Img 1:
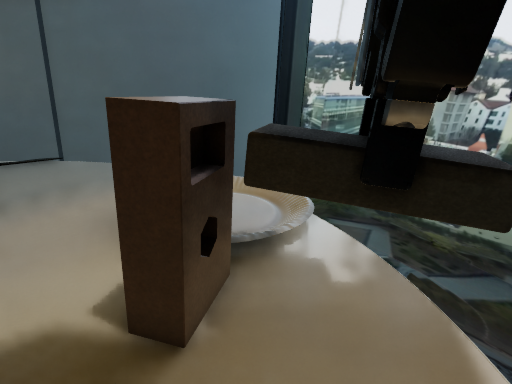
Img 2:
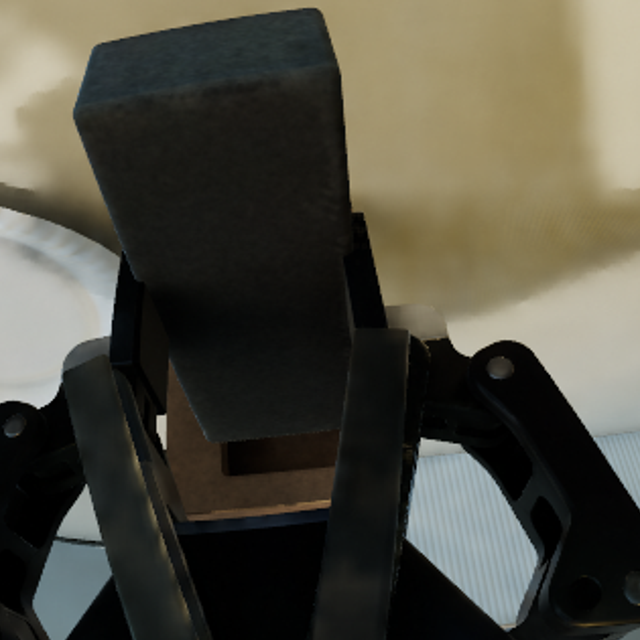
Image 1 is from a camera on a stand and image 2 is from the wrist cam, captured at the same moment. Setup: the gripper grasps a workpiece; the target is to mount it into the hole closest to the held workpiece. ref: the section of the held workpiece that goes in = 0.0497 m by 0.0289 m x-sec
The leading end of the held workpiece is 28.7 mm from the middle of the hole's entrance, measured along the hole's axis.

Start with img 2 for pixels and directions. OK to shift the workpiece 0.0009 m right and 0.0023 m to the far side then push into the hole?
Not yet. Swing the workpiece's tail end 3° to the near side, pivoting on its leading end. Then make that move, and guide it straight in.
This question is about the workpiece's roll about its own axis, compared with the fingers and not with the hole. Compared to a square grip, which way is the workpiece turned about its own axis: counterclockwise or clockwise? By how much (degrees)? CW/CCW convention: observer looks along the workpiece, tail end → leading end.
Counterclockwise, 1°
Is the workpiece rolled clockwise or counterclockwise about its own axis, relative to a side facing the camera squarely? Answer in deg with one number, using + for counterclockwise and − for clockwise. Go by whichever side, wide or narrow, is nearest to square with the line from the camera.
-6
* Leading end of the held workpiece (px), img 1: (256, 150)
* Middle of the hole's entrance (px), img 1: (210, 149)
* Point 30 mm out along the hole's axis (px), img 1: (258, 155)
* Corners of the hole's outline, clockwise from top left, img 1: (190, 128), (225, 120), (224, 165), (190, 186)
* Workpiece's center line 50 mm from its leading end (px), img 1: (344, 164)
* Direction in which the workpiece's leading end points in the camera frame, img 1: [-0.96, -0.18, 0.20]
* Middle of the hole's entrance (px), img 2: (290, 432)
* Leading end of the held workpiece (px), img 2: (281, 400)
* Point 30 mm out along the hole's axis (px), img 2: (281, 392)
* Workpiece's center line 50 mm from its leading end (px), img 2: (258, 302)
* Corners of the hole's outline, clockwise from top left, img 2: (218, 402), (356, 386), (367, 462), (221, 478)
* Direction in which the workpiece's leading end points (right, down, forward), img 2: [0.10, 0.62, 0.78]
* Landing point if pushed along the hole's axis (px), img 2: (289, 438)
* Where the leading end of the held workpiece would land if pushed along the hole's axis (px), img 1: (210, 145)
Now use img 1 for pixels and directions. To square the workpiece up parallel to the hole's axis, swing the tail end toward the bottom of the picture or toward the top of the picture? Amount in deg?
Up, 3°
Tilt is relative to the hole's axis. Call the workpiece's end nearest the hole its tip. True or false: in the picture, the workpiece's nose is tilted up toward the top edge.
True
